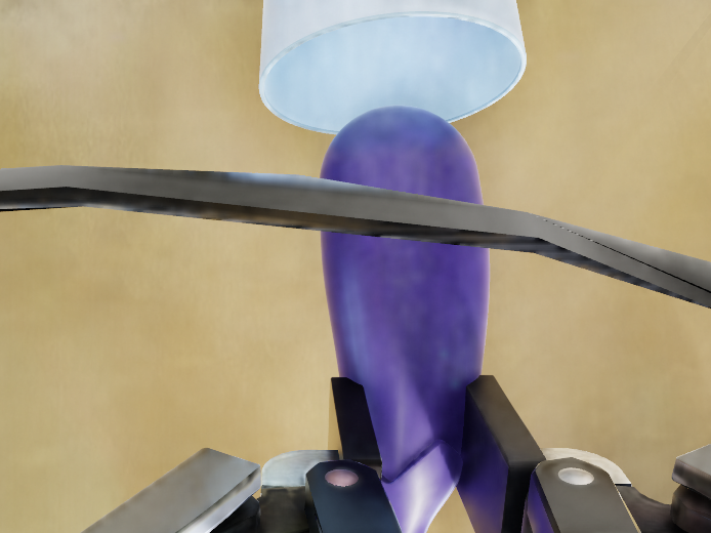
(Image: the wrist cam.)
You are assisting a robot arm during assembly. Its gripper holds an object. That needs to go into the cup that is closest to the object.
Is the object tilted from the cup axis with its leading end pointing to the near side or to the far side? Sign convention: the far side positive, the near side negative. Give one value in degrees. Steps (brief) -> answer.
Leading end at [390, 108]
50 mm back along its center line: [409, 367]
If it were straight, that would be at [405, 365]
The difference has a component of 3.3 px to the far side
At about 0.72 px/mm, that's 3.3 / 0.72 = 4.6 mm
Its back end leans asin(4.6 / 50) = 5° that way, so its leading end points to the near side
=> -5
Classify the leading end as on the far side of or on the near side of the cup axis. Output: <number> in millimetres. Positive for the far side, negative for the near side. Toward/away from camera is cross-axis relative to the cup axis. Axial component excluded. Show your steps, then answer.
Leading end at [390, 108], cup at [390, 83]
Gap along the axis ≈ 1.8 mm
Pushed straight in, it lands at [390, 99]
Its miss has a component of 16.2 px to the far side
Scale that way ≈ 2.31 px/mm
Offset = 16.2 / 2.31 = 7.0 mm
=> 7.0
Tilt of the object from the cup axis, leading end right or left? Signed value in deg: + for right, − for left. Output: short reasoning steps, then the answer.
Leading end at [390, 108]
50 mm back along its center line: [409, 367]
If it were straight, that would be at [405, 365]
The difference has a component of 3.9 px right
At about 5.39 px/mm, that's 3.9 / 5.39 = 0.7 mm
Its back end leans asin(0.7 / 50) = 1° that way, so its leading end points left
=> -1
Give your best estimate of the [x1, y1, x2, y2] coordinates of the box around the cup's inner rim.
[266, 18, 520, 134]
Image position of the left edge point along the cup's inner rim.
[265, 97]
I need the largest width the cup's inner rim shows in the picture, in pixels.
256
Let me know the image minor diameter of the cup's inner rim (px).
113
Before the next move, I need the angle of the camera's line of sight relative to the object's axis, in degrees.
72
